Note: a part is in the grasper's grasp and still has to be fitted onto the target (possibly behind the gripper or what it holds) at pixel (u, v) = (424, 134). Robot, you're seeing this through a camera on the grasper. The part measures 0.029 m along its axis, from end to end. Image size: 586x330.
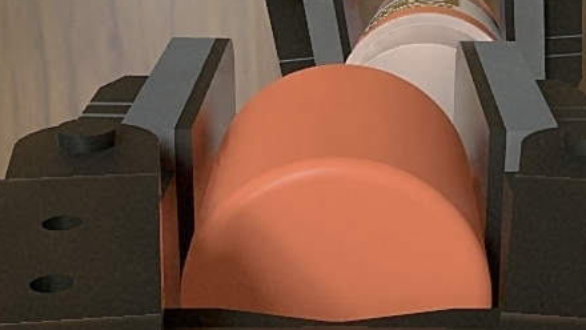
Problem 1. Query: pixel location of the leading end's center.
(342, 186)

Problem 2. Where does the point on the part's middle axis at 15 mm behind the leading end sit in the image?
(339, 244)

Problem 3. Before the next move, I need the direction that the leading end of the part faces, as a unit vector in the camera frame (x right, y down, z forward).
[-0.05, -0.33, 0.94]

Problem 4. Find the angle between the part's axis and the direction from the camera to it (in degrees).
21

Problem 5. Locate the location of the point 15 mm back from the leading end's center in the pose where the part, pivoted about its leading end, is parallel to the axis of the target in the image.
(329, 221)

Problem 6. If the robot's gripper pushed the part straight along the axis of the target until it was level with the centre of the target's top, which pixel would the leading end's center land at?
(363, 131)

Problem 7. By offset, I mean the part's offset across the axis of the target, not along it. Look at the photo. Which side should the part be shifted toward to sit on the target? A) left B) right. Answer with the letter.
B

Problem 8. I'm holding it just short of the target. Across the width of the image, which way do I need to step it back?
To the right.

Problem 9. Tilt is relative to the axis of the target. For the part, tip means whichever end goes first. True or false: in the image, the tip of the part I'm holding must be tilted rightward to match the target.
True

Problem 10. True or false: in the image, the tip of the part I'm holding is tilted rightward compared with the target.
False

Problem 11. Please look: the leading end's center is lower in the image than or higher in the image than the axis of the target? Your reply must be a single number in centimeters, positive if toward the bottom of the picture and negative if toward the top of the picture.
-0.03

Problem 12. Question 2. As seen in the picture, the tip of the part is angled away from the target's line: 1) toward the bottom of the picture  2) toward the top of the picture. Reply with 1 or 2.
2

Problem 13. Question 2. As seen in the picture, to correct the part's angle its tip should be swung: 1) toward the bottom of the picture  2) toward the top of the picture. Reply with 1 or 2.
1
